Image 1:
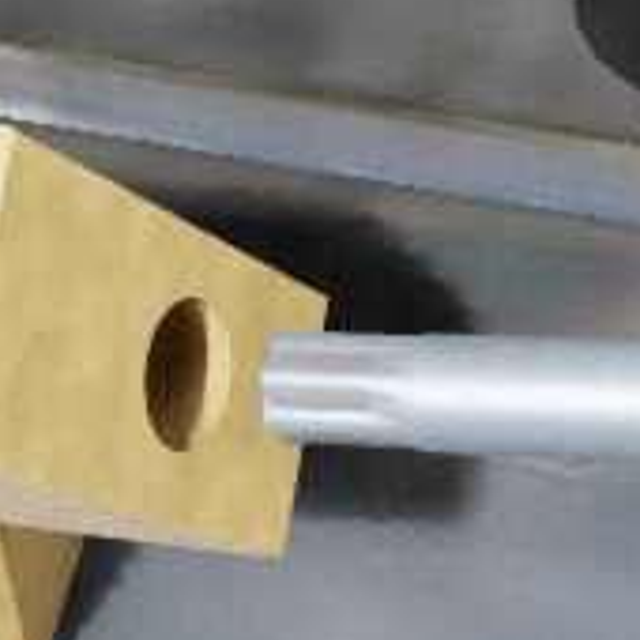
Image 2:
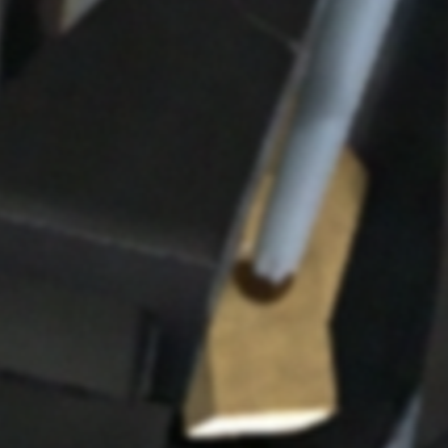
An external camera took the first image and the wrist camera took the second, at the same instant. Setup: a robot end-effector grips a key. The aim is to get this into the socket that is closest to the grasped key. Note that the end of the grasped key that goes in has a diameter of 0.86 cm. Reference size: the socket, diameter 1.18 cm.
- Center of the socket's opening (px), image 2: x=263, y=272
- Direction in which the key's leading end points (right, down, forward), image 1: [-0.96, -0.02, 0.27]
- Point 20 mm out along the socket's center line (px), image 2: x=289, y=249
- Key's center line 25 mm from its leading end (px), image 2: x=293, y=201
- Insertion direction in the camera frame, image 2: [-0.31, 0.41, 0.86]

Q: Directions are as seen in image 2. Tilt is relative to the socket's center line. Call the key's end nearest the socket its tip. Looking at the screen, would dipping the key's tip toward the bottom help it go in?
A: No

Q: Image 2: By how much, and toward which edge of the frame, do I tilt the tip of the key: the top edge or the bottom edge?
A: 11° toward the top edge
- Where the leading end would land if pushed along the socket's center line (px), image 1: x=191, y=380
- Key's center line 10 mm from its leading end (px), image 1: x=402, y=392
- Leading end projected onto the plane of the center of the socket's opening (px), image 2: x=264, y=269
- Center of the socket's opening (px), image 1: x=188, y=375
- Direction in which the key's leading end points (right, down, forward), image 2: [-0.21, 0.58, 0.79]
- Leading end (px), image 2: x=273, y=261

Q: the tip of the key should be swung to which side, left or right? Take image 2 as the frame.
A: left

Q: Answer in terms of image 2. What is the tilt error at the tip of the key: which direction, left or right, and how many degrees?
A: Right, 6°
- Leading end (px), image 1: x=272, y=386
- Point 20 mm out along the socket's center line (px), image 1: x=424, y=394
